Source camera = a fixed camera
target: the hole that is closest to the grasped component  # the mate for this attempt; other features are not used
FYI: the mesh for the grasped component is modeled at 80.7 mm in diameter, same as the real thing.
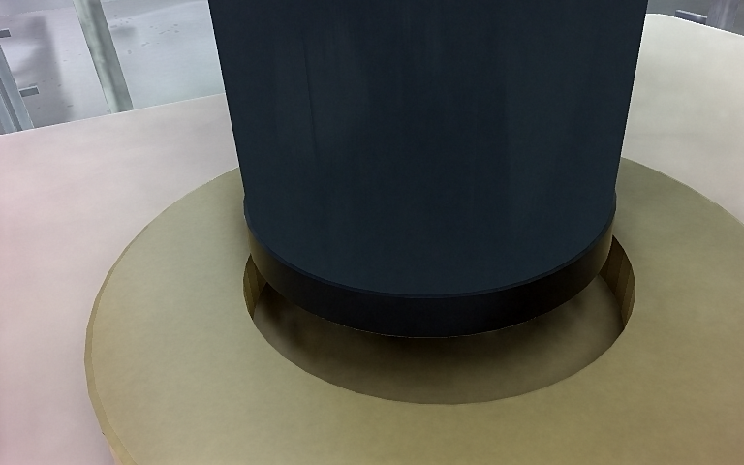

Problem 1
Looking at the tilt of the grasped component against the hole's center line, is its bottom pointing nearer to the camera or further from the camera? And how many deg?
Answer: 1° further
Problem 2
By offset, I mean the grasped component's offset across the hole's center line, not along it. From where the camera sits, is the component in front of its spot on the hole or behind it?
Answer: behind
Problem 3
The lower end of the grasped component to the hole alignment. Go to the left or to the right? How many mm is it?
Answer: 1.8 mm right
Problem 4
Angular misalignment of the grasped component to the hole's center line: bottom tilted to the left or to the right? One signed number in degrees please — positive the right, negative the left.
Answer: 0
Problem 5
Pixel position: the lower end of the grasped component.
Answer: [425, 217]
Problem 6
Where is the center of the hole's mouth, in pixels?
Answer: [433, 257]
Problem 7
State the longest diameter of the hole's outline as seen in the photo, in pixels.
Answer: 393
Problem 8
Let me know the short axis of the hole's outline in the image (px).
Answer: 234
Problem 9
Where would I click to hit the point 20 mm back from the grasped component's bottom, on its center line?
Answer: [424, 139]
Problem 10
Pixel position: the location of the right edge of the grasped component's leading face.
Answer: [606, 216]
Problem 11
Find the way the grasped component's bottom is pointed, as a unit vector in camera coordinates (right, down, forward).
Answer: [0.06, 0.82, 0.57]
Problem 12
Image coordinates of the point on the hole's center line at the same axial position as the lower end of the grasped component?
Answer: [433, 241]
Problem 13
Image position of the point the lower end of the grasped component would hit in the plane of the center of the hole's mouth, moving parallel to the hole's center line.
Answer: [425, 233]
